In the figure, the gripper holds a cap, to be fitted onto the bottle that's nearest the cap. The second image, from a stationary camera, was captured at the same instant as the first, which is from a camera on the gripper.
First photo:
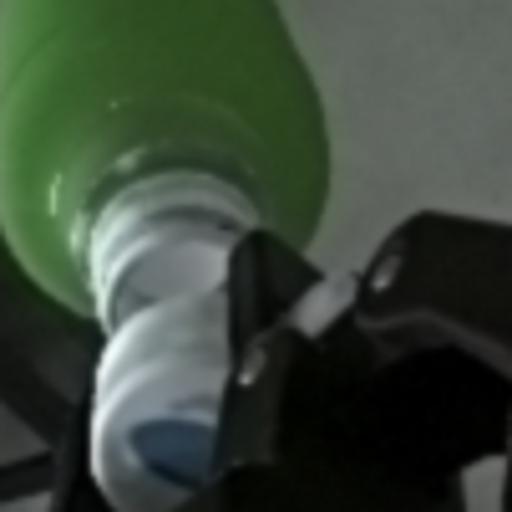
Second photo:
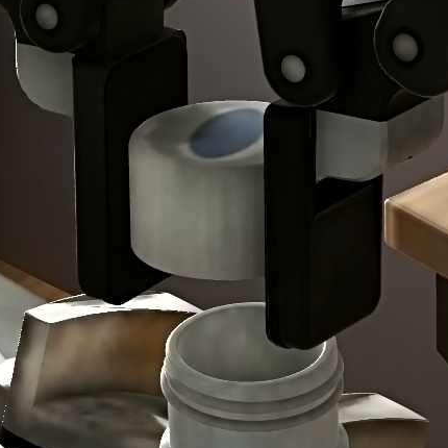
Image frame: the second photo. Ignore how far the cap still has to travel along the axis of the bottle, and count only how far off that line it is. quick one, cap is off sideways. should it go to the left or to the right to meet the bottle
to the right

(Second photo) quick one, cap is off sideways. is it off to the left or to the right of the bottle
to the left

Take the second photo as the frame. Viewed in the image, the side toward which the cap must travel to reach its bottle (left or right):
Right

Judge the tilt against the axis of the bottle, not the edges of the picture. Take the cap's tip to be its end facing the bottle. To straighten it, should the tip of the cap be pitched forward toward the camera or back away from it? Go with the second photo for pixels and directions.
The tip should be pitched back away from the camera.

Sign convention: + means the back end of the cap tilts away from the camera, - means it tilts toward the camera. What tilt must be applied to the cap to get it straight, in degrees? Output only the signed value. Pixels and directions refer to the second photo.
-7
